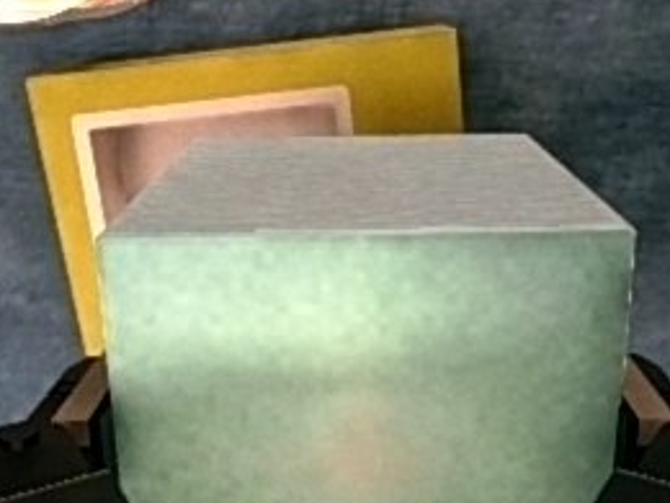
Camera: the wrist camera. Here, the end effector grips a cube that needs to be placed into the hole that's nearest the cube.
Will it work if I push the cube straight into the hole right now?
Not yet. Roll the cube 5° counterclockwise, as seen from its tail end. Move the cube 36.2 mm left and 16.4 mm to the far side. Then slide it straight in.

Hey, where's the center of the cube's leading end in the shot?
(360, 296)

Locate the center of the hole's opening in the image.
(228, 237)

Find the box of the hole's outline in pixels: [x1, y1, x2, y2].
[84, 101, 362, 361]

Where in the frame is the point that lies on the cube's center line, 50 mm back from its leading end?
(360, 401)

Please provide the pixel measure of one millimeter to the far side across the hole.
3.2

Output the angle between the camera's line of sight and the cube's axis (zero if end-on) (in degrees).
20°

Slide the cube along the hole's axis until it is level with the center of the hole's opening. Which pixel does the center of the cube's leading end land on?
(358, 217)
